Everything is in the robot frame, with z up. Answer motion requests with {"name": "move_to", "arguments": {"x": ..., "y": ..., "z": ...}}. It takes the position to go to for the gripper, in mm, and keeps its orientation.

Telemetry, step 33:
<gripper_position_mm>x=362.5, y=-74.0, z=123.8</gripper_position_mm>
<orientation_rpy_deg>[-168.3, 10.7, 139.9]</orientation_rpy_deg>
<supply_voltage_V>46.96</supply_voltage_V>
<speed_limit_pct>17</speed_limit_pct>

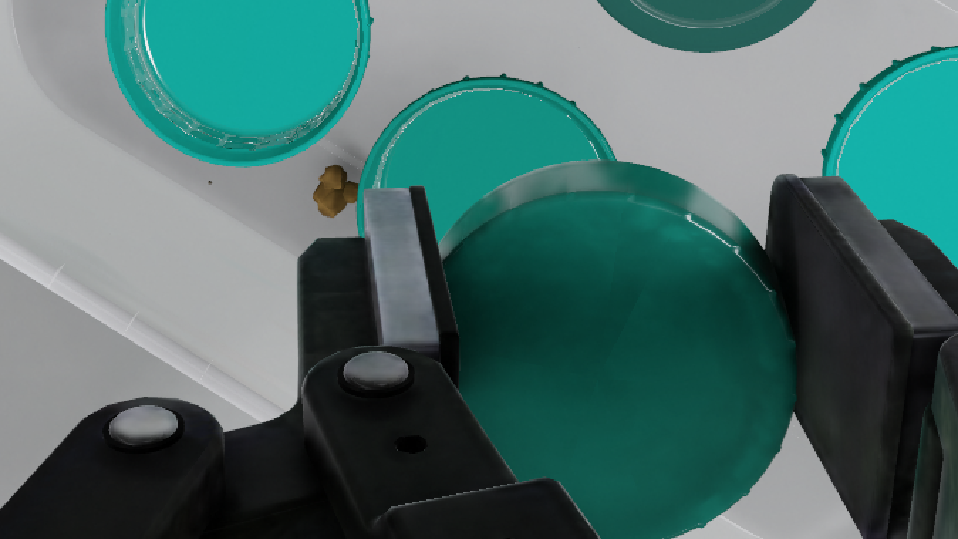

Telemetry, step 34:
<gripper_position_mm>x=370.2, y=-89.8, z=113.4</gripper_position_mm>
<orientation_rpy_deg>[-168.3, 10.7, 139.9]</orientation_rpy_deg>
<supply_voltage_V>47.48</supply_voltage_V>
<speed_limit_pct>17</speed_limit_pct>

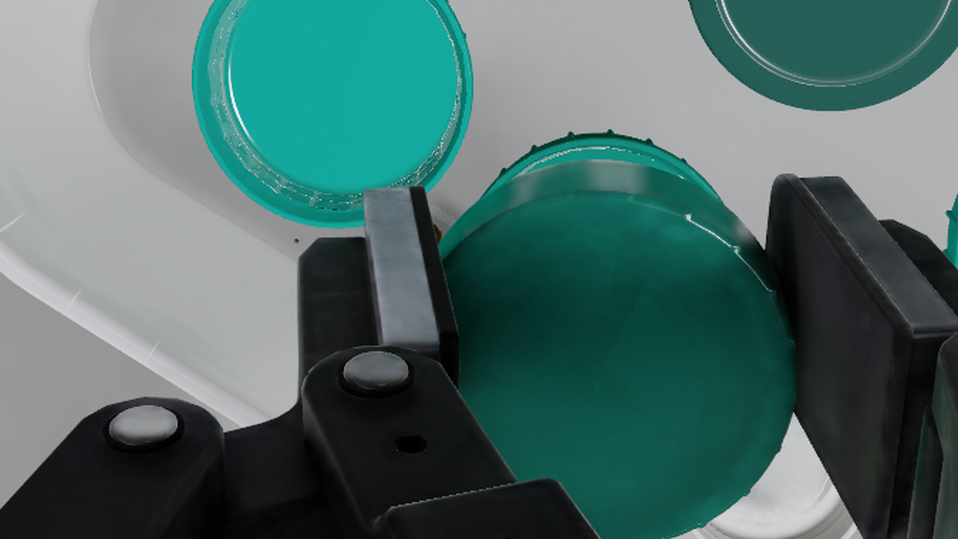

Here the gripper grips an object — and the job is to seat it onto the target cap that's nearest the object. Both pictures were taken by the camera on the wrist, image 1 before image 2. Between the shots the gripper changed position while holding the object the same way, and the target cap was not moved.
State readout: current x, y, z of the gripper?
x=370.2, y=-89.8, z=113.4

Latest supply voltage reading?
47.48 V

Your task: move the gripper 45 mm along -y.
{"name": "move_to", "arguments": {"x": 370.2, "y": -134.8, "z": 113.4}}
